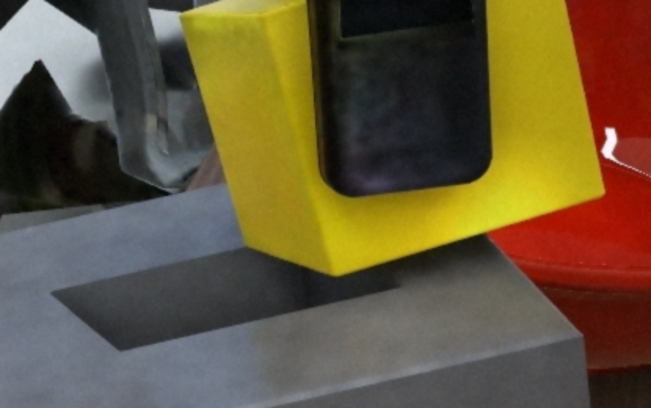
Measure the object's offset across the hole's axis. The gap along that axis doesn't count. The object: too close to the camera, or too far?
Too far

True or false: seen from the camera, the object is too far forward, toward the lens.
False

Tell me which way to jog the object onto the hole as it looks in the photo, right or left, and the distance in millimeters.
Left, 30.5 millimeters

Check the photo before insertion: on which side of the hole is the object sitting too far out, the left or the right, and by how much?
The right, 30.5 mm

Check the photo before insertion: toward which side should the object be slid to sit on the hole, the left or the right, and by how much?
The left, 30.5 mm

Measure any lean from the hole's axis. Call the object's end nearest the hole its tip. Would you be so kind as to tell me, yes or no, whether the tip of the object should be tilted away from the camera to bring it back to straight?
Yes

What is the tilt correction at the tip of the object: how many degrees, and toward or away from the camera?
4° away from the camera

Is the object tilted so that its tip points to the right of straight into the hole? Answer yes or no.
yes

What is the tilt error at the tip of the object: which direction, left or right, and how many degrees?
Right, 5°
